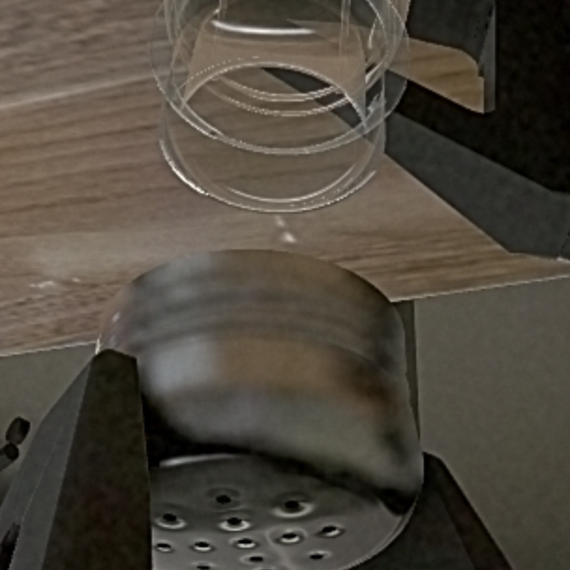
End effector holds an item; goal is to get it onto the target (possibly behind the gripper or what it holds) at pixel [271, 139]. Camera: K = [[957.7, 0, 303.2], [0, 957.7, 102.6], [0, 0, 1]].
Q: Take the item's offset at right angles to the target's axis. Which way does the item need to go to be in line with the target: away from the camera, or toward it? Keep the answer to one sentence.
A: It needs to go toward the camera.
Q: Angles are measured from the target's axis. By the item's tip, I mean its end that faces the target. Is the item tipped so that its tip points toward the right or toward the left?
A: Its tip points toward the left.
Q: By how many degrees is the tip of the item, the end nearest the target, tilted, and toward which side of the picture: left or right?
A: 3° to the left
